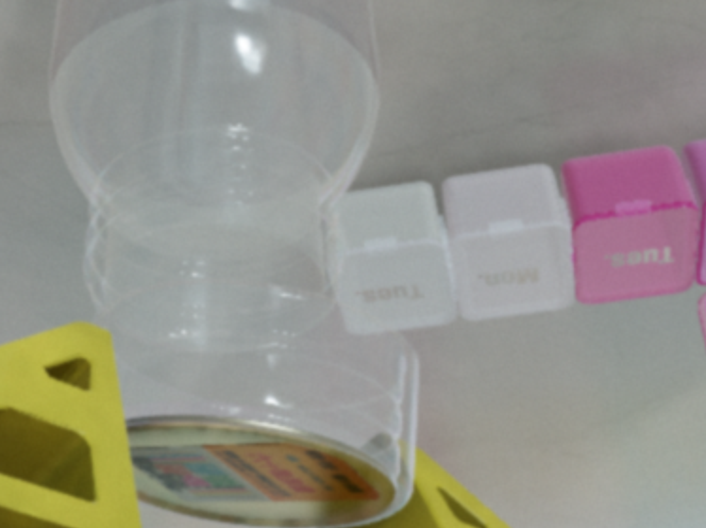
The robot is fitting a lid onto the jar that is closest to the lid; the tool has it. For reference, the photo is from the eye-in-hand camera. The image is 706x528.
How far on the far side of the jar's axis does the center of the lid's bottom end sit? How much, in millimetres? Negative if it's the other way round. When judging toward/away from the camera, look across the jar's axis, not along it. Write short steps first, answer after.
Leading end at (253, 352), jar at (214, 293)
Gap along the axis ≈ 14.9 mm
Pushed straight on, it lands at (251, 245)
Its miss has a component of 47.4 px toward the camera
Scale that way ≈ 4.13 px/mm
Offset = 47.4 / 4.13 = 11.5 mm
Final answer: -11.5
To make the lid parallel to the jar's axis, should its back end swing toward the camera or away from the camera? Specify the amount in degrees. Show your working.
If it were straight, the lid would be seen about 62° from end-on
It's seen about 68° from end-on
Its back end leans 68 - 62 = 6° away from the camera, so its leading end points toward the camera
Final answer: Toward, 6 degrees
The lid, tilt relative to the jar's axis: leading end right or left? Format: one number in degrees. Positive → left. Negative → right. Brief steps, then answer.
Leading end at (253, 352)
10 mm back along its center line: (243, 435)
If it were straight, that would be at (255, 433)
The difference has a component of 12.3 px left
At about 8.85 px/mm, that's 12.3 / 8.85 = 1.4 mm
Its back end leans asin(1.4 / 10) = 8° that way, so its leading end points right
Final answer: -8
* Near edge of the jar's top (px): (212, 222)
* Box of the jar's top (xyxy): [88, 223, 339, 354]
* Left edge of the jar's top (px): (89, 295)
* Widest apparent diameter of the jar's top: 251 px
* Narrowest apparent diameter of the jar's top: 131 px
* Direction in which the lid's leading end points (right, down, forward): [0.12, -0.80, 0.59]
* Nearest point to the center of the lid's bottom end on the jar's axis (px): (214, 397)
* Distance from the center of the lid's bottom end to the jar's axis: 12.4 mm
